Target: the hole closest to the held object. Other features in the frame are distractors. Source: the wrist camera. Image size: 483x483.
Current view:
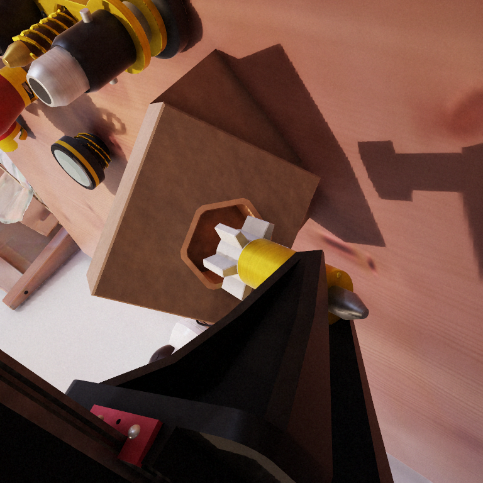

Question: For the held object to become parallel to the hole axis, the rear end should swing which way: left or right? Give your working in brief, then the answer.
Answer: Leading end at [236, 251]
50 mm back along its center line: [310, 287]
If it were straight, that would be at [292, 291]
The difference has a component of 19.3 px right
At about 2.53 px/mm, that's 19.3 / 2.53 = 7.6 mm
Its rear end leans asin(7.6 / 50) = 9° that way, so its leading end points left
=> Left
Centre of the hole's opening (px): [228, 244]
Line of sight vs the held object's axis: 35 degrees
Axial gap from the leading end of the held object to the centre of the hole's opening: 10.7 mm
